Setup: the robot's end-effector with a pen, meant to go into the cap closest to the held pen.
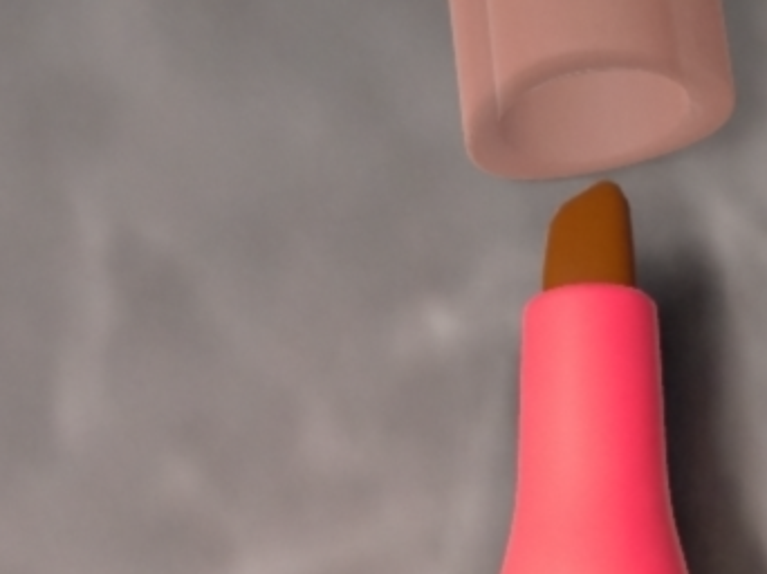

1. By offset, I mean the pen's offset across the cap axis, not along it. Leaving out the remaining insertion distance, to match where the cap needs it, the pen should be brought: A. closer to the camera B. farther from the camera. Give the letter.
B

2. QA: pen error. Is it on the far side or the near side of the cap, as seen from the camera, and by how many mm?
Near side, 2 mm

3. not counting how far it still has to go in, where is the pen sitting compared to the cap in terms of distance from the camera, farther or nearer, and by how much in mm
nearer, 2 mm

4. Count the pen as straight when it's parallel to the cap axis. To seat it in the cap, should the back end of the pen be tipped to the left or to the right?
right
